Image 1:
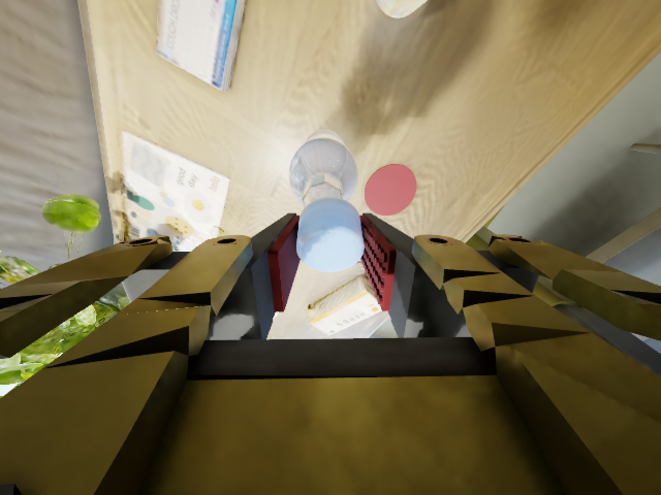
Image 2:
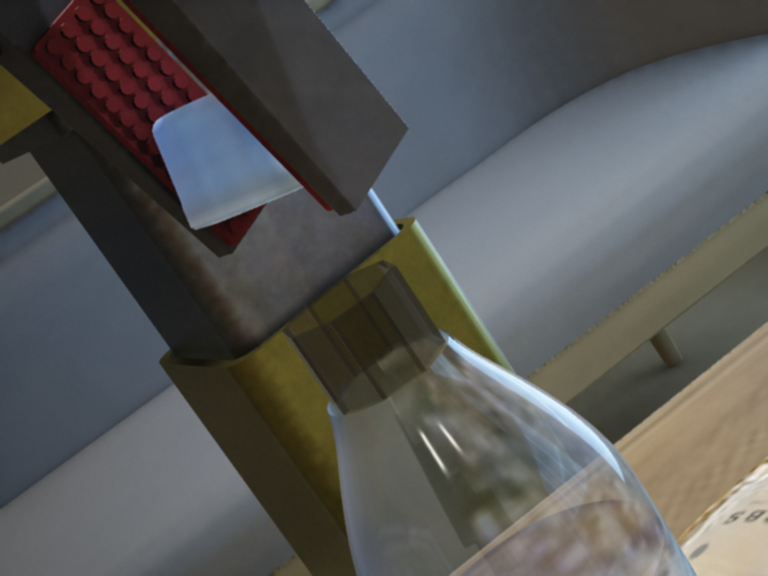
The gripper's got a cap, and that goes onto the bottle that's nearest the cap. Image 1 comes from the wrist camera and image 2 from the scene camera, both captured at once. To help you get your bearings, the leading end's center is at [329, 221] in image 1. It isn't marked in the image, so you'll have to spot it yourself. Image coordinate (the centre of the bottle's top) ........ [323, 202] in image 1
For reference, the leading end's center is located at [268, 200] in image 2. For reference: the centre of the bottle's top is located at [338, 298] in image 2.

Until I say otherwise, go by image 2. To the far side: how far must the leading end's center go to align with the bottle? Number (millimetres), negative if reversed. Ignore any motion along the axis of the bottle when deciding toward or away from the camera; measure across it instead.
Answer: -4.2
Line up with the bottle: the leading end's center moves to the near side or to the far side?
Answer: Near side
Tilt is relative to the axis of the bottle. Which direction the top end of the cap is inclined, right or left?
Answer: It is inclined to the right.
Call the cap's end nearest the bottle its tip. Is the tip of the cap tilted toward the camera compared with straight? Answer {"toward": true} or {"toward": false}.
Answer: {"toward": true}
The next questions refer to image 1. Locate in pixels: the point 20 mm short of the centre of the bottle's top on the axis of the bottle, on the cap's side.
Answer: [322, 216]
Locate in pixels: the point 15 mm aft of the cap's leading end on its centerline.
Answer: [330, 241]
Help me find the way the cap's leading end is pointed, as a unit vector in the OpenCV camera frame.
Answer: [-0.02, -0.73, 0.68]
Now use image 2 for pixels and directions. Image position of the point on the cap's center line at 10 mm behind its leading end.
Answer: [248, 153]
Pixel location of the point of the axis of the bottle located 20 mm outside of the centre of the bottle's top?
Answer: [282, 214]
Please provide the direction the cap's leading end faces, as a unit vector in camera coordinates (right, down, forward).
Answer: [0.38, 0.92, 0.11]
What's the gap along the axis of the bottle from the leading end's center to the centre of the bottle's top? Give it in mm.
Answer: 23.1 mm
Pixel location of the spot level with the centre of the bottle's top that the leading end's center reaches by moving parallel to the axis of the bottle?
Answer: [332, 296]
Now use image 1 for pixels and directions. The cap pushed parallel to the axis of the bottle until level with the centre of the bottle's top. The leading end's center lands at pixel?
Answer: [329, 205]
